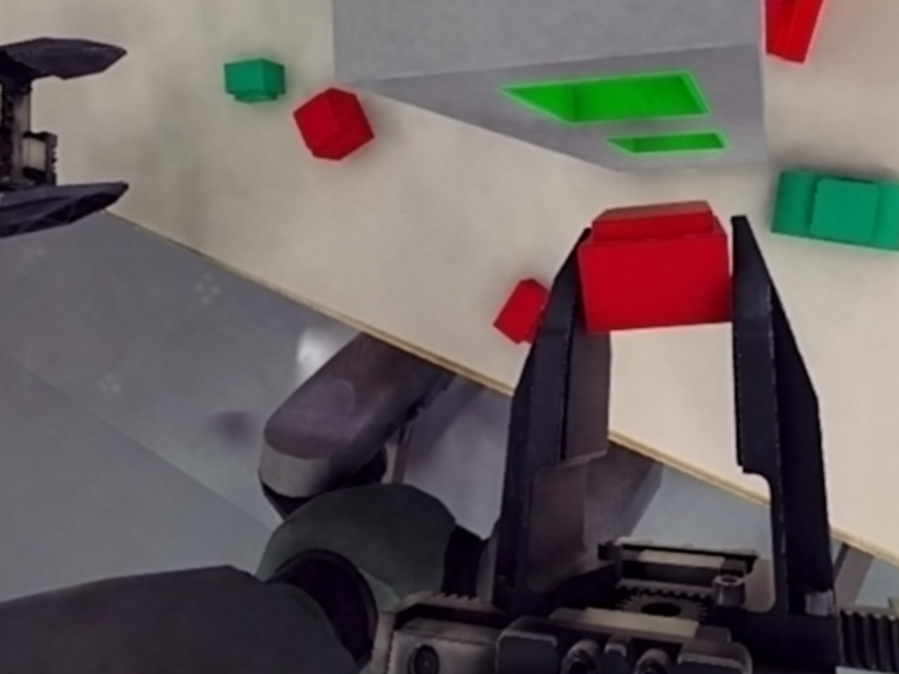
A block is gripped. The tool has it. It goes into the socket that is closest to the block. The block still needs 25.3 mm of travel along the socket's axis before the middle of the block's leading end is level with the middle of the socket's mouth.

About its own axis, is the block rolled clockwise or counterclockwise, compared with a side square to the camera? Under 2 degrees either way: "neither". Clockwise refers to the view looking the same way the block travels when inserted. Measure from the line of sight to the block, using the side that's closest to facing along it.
counterclockwise
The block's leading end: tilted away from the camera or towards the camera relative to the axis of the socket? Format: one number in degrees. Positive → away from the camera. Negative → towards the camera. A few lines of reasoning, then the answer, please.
If it were straight, the block would be seen about 88° from end-on
It's seen about 96° from end-on
Its back end leans 96 - 88 = 8° away from the camera, so its leading end points towards the camera
=> -8
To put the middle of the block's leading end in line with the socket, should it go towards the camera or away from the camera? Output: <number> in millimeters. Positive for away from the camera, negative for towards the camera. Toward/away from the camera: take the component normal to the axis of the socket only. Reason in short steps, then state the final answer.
Leading end at [653, 209], socket at [616, 102]
Gap along the axis ≈ 25.3 mm
Pushed straight in, it lands at [651, 99]
Its miss has a component of 2.9 px towards the camera
Scale that way ≈ 1.02 px/mm
Offset = 2.9 / 1.02 = 2.8 mm
=> +2.8
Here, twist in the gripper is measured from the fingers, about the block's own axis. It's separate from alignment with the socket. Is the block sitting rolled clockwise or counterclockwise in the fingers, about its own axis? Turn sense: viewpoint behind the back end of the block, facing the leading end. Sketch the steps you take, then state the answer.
Across its leading end, its midline runs from [597, 214] to [710, 204]
Square in the fingers, that would run from [599, 213] to [710, 205]
So it's rolled about 10° clockwise
=> clockwise
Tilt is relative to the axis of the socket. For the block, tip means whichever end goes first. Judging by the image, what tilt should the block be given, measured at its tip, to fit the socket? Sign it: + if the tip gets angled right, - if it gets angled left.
5°
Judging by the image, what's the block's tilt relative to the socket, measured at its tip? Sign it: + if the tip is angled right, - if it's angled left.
-5°
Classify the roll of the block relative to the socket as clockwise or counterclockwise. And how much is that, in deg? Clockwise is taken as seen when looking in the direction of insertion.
clockwise, 9 degrees
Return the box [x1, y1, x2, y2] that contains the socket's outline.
[508, 75, 703, 122]
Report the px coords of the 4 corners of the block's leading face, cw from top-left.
[587, 222], [605, 208], [707, 198], [714, 211]
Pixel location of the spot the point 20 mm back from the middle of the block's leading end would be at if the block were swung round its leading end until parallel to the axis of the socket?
[655, 295]
